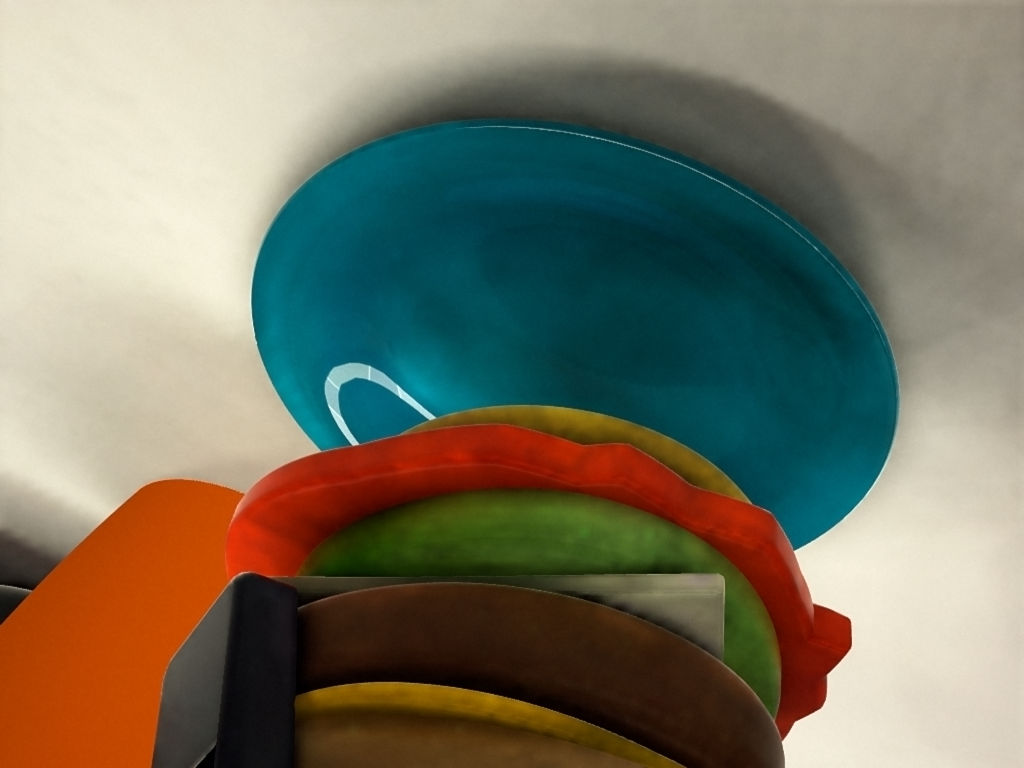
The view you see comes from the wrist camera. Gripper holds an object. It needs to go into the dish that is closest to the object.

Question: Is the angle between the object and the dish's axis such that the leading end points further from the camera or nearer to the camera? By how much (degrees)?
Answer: Further, 0.9 degrees

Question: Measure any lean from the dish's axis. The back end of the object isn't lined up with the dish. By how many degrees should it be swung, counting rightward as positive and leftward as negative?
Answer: -4.9°

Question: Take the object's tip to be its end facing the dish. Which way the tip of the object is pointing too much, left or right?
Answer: It points too much to the left.

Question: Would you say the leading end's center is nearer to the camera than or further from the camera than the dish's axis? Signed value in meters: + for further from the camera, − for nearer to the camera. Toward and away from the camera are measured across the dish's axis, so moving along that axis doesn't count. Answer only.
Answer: 0.0047

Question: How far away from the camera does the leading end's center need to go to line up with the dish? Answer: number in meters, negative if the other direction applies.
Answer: -0.0047
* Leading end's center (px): (554, 533)
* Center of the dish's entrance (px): (555, 399)
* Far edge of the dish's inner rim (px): (514, 552)
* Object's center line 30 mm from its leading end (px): (521, 729)
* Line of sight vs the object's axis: 55.7 degrees
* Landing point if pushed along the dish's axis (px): (583, 427)
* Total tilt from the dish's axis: 5.0 degrees
